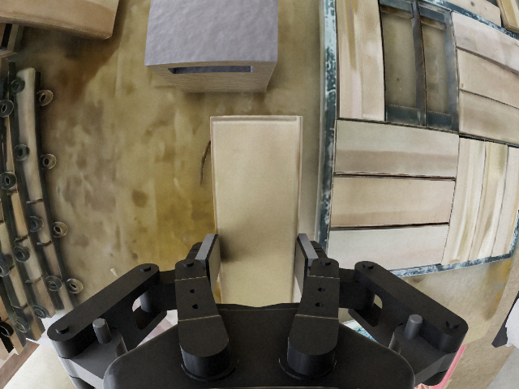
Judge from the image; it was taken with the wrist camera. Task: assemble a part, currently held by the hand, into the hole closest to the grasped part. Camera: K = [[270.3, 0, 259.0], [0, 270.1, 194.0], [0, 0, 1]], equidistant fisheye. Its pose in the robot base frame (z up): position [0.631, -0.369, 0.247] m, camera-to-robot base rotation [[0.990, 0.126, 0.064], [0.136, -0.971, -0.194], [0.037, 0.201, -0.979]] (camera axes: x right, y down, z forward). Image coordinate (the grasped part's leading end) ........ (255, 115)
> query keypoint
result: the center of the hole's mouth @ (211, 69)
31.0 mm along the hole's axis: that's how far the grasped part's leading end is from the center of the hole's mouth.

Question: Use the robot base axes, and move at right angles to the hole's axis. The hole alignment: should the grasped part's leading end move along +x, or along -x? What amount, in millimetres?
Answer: -x, 27.0 mm
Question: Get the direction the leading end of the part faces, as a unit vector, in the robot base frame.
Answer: [-0.14, 0.99, 0.10]
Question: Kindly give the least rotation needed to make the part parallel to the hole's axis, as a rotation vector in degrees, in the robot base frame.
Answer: [-6, -1, -1]
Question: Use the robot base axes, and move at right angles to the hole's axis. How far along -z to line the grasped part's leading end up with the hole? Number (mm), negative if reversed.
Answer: 22.7
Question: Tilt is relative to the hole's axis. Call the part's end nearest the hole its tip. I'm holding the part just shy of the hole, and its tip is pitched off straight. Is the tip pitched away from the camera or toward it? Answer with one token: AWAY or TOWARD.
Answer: TOWARD
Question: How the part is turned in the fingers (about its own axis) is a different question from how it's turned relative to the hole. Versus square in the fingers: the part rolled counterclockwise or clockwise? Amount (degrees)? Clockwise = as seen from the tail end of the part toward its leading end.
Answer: Counterclockwise, 16°
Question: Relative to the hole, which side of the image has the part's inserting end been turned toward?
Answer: Left
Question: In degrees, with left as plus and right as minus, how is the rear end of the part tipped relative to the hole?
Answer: -2°
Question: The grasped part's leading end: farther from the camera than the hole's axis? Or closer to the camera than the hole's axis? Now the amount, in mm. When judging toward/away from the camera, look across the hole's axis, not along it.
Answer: Can't tell exactly from this view: somewhere between 27.0 mm closer and 16.0 mm closer. I'd look again from closer, or from another side.
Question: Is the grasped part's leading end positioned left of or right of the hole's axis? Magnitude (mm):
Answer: Right, 25.6 mm
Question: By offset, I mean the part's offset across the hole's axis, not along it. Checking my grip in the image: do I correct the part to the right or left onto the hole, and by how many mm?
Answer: Left, 25.6 mm
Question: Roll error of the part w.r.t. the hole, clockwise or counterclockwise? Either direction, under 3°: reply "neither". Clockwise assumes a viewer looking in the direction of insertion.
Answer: Counterclockwise
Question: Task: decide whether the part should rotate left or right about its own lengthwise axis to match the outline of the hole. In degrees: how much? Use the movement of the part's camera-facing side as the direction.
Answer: Right, 18°
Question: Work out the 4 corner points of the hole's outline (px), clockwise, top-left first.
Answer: (166, 68), (254, 65), (253, 72), (173, 74)
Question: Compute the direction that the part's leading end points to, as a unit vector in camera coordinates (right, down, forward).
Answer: [0.00, -0.96, -0.30]
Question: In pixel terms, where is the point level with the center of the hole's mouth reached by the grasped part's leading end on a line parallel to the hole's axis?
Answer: (256, 58)
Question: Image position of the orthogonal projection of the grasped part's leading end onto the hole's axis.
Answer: (209, 118)
